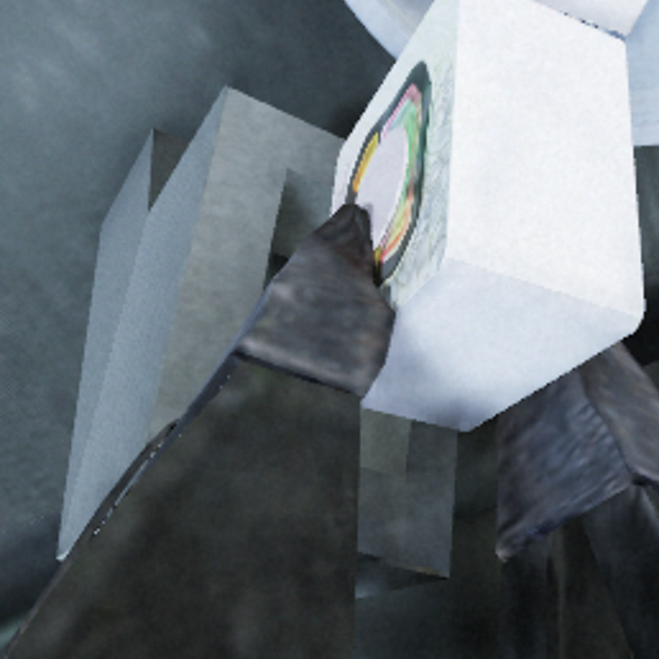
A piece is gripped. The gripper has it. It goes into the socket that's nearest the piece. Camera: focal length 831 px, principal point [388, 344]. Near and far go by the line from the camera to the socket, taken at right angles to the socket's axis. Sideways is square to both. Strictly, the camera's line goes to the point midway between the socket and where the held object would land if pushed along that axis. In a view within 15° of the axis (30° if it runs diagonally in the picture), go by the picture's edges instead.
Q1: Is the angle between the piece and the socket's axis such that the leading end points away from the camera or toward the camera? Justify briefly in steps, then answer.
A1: If it were straight, the piece would be seen about 41° from end-on
It's seen about 37° from end-on
Its back end leans 41 - 37 = 4° toward the camera, so its leading end points away from the camera
=> Away
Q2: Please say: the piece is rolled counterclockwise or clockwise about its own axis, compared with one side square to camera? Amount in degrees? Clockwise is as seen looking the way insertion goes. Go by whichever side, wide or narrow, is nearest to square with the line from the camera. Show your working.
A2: Across its leading end, its midline runs from [323, 267] to [465, 309]
Square to the camera, that would run from [340, 234] to [453, 342]
So it's rolled about 33° counterclockwise
=> 33 degrees counterclockwise
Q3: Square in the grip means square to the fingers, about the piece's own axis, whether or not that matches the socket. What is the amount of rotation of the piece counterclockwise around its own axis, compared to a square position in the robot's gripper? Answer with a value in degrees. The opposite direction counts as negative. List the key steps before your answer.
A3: Across its leading end, its midline runs from [323, 267] to [465, 309]
Square in the fingers, that would run from [324, 262] to [465, 313]
So it's rolled about 4° counterclockwise
=> 4
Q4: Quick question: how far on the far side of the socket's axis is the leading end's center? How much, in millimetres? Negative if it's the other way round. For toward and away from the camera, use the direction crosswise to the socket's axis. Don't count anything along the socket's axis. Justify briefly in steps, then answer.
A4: Leading end at [397, 288], socket at [344, 317]
Gap along the axis ≈ 6.1 mm
Pushed straight in, it lands at [375, 305]
Its miss has a component of 32.5 px away from the camera
Scale that way ≈ 5.55 px/mm
Offset = 32.5 / 5.55 = 5.9 mm
=> 5.9
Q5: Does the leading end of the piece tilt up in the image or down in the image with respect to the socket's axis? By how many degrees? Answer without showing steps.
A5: 5 degrees down
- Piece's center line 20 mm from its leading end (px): [467, 215]
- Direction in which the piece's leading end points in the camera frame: [-0.41, 0.38, 0.83]
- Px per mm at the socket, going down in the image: 7.1
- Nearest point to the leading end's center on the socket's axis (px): [364, 301]
